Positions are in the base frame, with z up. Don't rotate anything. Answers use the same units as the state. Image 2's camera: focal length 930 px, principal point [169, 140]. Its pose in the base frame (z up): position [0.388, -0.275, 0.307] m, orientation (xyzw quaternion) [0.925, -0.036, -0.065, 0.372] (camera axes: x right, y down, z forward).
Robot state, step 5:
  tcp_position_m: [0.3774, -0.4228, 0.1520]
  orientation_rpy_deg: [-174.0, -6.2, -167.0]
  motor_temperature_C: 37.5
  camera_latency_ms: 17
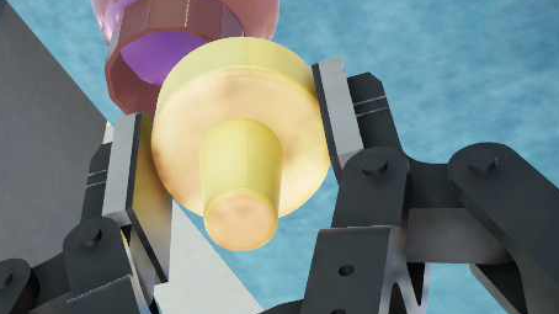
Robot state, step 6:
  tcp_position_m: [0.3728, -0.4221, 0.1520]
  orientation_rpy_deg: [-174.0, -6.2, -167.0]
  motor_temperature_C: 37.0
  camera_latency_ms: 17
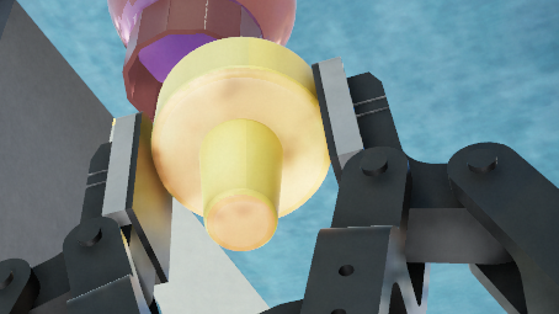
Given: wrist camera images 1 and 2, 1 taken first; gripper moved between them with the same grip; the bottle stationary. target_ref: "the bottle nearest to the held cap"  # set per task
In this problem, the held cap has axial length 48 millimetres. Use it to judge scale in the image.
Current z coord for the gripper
0.1520
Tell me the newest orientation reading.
[-174.0, -6.2, -167.0]
